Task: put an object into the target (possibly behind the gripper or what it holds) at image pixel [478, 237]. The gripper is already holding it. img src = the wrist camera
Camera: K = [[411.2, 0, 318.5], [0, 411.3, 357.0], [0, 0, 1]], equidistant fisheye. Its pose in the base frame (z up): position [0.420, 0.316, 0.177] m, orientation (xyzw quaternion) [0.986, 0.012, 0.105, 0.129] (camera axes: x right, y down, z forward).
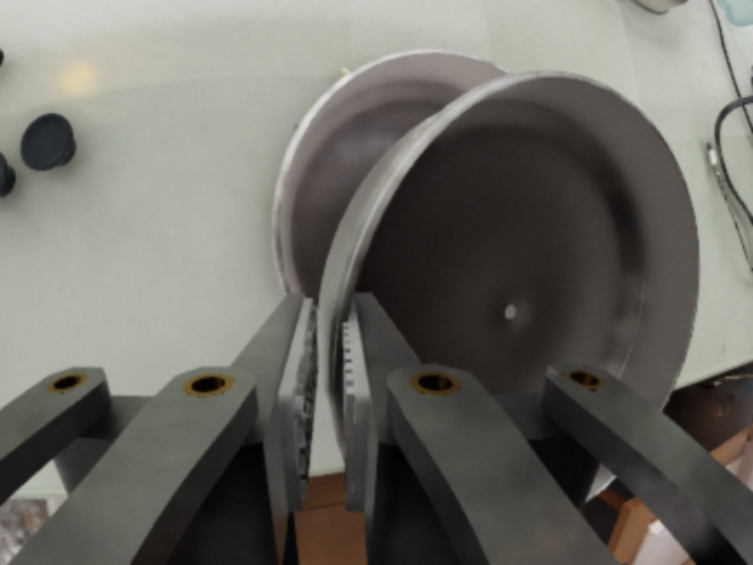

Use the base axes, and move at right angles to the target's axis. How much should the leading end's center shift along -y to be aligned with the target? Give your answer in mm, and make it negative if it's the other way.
-26.4
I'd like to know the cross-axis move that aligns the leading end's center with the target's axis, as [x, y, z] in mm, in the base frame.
[-7.2, 26.4, 0.0]
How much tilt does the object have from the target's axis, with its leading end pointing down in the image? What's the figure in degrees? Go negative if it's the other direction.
-6.0
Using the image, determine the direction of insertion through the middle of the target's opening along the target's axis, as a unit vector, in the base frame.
[0.00, 0.00, -1.00]
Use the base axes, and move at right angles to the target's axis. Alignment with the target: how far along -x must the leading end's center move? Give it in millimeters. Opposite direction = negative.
7.2
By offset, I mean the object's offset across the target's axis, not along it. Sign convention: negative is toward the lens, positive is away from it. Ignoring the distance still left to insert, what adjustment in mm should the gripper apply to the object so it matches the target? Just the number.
-7.7
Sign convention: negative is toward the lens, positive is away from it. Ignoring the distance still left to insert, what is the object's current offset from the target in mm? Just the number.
7.7
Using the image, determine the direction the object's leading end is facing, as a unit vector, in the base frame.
[-0.02, 0.11, -0.99]
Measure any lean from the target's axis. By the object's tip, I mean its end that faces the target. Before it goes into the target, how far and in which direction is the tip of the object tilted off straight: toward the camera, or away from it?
1.5° toward the camera
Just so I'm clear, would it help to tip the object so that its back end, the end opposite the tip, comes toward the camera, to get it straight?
Yes
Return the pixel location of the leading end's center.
(507, 310)
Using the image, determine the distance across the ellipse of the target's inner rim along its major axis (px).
368
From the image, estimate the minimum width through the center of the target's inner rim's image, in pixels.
318
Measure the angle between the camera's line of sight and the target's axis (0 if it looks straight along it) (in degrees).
33.7
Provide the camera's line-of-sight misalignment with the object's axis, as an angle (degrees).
41.6
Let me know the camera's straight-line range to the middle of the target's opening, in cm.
16.5 cm
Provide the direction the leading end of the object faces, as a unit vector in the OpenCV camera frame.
[-0.22, -0.36, 0.91]
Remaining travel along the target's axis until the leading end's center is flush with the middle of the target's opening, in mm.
14.2 mm
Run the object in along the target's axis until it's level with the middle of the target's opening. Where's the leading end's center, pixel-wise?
(486, 305)
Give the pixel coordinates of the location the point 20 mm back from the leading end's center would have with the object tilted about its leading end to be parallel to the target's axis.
(543, 320)
